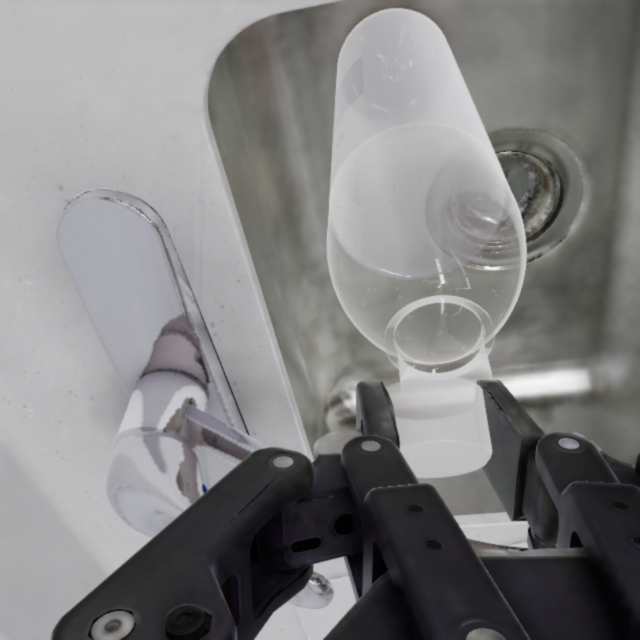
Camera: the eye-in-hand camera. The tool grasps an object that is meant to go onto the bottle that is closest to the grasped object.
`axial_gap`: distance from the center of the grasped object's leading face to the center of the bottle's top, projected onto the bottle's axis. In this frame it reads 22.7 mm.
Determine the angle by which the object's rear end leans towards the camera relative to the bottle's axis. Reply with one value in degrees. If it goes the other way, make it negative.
-19
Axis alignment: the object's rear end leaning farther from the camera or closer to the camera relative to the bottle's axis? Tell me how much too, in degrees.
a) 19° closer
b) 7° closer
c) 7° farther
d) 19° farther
d
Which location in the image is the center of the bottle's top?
[439, 342]
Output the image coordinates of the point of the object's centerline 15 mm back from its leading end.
[434, 451]
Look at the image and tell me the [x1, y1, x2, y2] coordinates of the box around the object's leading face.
[375, 375, 483, 419]
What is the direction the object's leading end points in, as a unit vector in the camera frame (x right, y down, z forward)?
[-0.01, -0.85, 0.52]
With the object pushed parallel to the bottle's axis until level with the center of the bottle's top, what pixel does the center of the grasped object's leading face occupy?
[421, 344]
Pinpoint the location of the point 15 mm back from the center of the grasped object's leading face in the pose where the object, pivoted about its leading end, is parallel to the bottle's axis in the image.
[434, 442]
